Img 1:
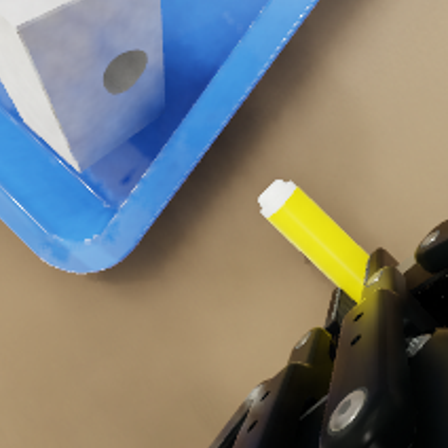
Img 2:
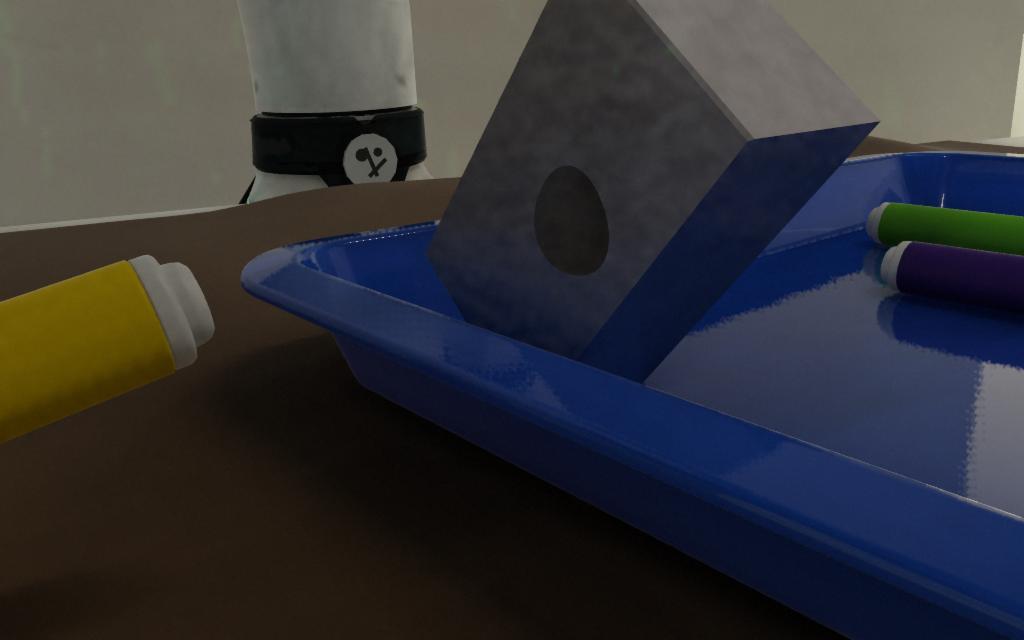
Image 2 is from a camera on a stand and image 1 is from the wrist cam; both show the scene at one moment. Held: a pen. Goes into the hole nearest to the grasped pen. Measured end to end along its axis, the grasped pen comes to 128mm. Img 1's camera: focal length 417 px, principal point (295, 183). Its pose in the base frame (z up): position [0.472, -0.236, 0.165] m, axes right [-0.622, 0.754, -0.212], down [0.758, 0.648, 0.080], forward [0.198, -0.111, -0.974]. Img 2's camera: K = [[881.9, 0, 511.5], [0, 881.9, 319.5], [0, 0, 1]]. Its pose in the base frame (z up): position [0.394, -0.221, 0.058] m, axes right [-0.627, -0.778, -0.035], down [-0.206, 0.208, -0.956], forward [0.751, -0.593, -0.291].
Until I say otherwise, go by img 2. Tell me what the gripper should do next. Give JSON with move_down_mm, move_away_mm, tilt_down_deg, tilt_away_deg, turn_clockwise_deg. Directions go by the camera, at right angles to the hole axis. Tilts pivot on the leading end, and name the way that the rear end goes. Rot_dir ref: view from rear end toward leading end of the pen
{"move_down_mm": -0.6, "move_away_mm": 1.6, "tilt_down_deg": -10, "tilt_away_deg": -9, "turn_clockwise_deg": 0}
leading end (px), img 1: (267, 189)
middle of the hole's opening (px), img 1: (125, 71)
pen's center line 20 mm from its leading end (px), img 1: (308, 228)
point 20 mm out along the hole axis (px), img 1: (165, 106)
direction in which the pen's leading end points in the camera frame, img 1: [-0.72, -0.69, -0.11]
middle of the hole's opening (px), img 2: (569, 223)
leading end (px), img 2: (200, 299)
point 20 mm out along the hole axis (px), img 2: (480, 240)
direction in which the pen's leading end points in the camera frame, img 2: [0.81, -0.37, 0.44]
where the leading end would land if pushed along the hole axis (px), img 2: (576, 225)
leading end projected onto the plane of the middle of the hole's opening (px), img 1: (128, 68)
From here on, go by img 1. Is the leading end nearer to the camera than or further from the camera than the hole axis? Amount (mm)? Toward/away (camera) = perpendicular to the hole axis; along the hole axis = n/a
0 mm
